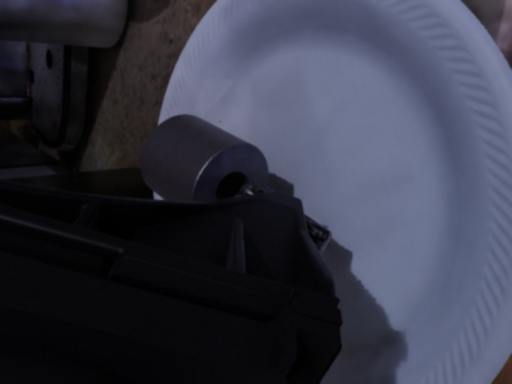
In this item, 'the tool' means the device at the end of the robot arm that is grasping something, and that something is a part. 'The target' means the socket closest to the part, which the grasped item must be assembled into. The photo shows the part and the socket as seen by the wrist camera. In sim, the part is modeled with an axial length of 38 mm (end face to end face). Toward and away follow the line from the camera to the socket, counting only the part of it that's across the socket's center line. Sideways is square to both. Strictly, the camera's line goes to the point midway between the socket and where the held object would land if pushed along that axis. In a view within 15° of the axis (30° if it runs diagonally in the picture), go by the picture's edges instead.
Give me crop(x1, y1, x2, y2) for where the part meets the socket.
crop(160, 80, 350, 270)
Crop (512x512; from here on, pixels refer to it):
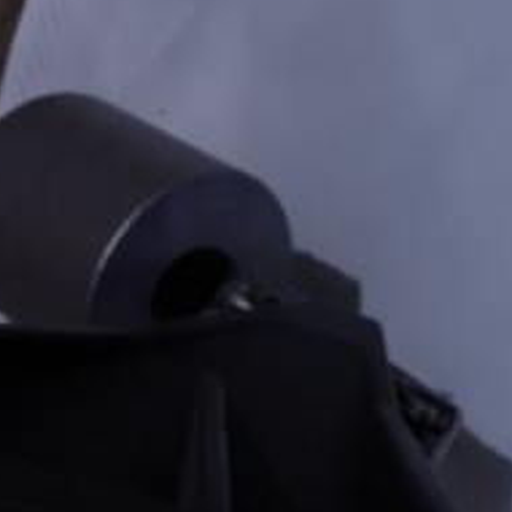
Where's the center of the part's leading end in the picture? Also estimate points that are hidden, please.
(220, 314)
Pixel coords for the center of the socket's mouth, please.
(196, 296)
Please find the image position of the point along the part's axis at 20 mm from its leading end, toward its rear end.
(331, 386)
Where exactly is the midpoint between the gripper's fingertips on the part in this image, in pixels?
(320, 359)
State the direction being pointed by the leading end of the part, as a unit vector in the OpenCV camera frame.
[-0.80, -0.51, 0.30]
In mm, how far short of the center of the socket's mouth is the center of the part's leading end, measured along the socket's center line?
6.1 mm
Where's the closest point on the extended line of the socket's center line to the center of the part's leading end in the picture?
(221, 312)
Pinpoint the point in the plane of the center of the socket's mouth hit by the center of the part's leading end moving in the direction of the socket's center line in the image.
(195, 297)
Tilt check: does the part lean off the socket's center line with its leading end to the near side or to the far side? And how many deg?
Near side, 22.7°
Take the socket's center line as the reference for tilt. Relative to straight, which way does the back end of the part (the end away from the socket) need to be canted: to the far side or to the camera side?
Camera side
